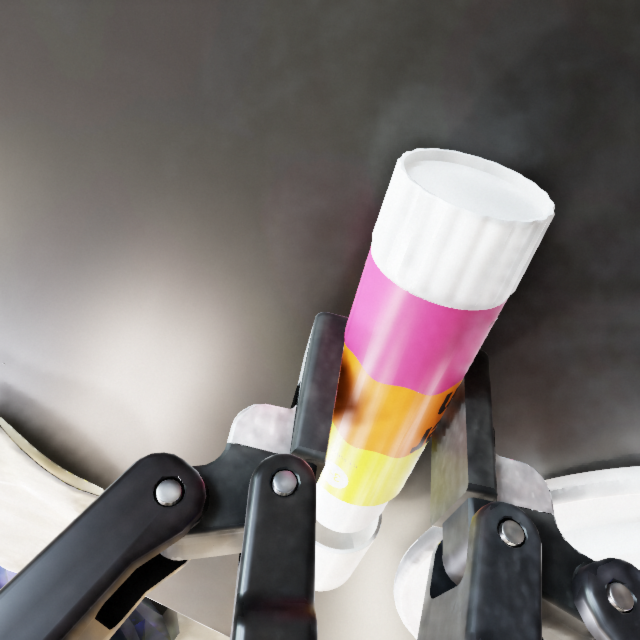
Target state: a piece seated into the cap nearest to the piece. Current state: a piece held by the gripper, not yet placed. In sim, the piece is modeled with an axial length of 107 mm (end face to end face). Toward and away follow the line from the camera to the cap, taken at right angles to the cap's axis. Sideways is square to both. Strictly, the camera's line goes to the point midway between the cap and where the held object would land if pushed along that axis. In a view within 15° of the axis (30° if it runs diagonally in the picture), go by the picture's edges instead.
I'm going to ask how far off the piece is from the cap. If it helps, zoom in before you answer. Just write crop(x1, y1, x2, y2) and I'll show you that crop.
crop(180, 260, 510, 590)
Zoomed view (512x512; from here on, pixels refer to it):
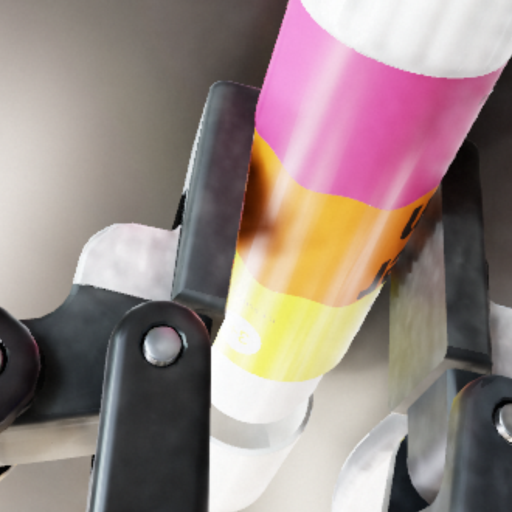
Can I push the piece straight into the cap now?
Yes. It's lined up and straight, so slide it straight in.
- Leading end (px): (250, 367)
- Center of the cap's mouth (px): (243, 381)
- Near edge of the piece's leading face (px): (226, 416)
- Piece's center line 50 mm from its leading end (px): (320, 203)
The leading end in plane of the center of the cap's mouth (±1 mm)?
No
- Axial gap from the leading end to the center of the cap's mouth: 6 mm
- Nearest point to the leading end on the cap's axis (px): (250, 367)
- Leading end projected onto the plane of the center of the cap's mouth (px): (243, 381)
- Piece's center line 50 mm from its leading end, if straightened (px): (328, 208)
